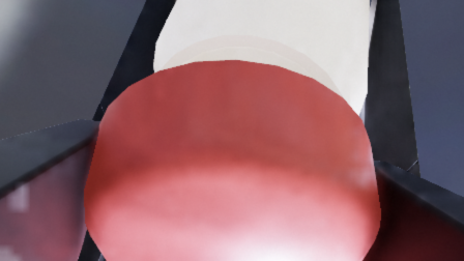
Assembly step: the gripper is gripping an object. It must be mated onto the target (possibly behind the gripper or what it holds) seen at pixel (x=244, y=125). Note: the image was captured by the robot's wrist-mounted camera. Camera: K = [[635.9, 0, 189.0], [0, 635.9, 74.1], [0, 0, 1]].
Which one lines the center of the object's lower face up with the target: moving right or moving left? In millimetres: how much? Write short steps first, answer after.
Leading end at [230, 158], target at [244, 125]
Gap along the axis ≈ 9.2 mm
Pushed straight on, it lands at [240, 124]
Its miss has a component of 4.7 px left
Scale that way ≈ 6.03 px/mm
Offset = 4.7 / 6.03 = 0.8 mm
Answer: right, 0.8 mm

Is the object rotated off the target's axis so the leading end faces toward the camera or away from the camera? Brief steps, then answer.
If it were straight, the object would be seen about 40° from end-on
It's seen about 52° from end-on
Its tail end leans 52 - 40 = 12° away from the camera, so its leading end points toward the camera
Answer: toward

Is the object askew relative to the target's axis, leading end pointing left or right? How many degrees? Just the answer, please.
left, 10°

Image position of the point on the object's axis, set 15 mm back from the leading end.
[226, 244]

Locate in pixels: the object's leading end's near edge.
[261, 62]

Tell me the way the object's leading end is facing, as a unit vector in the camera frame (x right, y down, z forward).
[0.08, -0.70, 0.71]

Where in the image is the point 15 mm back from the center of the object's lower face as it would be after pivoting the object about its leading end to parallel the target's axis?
[212, 227]

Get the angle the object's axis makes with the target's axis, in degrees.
15°
